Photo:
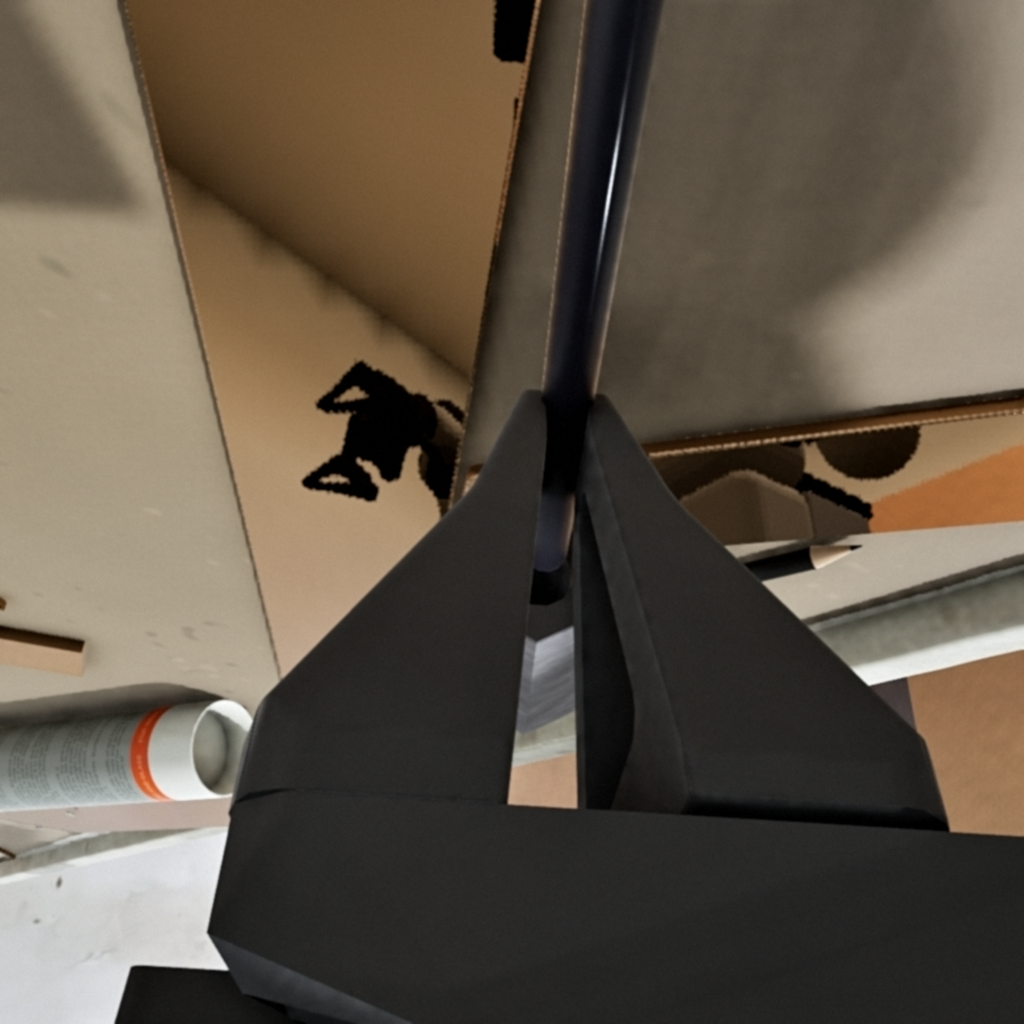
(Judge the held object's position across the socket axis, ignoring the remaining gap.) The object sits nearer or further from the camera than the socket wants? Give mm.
Further, 1.8 mm.
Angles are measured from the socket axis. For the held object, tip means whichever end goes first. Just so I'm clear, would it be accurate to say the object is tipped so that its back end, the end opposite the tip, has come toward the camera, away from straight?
No
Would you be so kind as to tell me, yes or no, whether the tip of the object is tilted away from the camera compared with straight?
No
